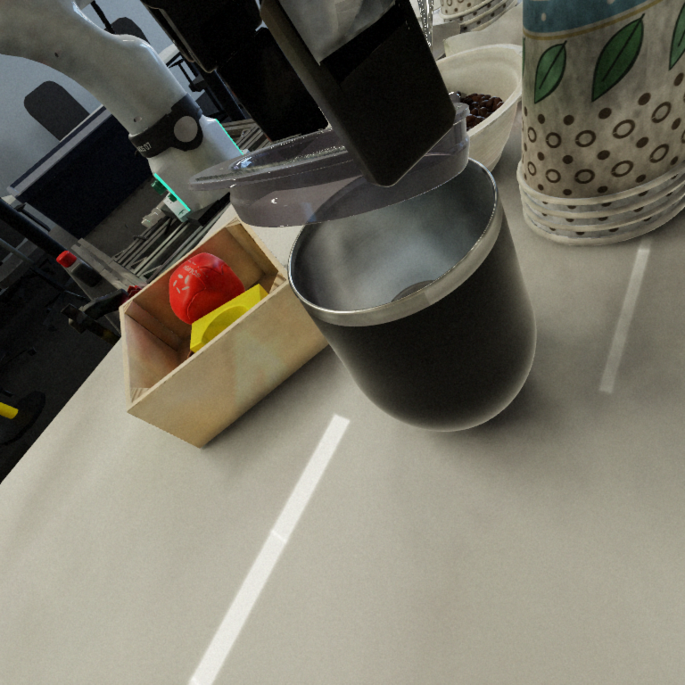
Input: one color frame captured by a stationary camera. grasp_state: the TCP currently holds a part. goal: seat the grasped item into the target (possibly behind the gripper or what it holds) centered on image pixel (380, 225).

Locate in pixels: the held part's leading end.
(347, 186)
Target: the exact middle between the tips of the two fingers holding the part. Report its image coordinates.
(363, 177)
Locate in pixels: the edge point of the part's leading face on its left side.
(238, 214)
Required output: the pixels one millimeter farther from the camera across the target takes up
1.6
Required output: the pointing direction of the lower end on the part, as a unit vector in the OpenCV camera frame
[0.22, 0.81, 0.54]
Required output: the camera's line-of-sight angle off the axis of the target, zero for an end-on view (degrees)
56.4°
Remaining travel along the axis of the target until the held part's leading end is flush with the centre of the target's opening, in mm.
19.4 mm
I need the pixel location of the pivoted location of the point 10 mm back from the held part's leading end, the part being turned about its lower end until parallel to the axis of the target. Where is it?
(333, 159)
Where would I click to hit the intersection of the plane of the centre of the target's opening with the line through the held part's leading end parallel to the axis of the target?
(371, 231)
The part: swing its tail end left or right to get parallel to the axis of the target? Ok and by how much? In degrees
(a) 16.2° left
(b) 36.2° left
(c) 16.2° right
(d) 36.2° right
a
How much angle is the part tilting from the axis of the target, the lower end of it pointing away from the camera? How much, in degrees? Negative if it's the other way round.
-15.2
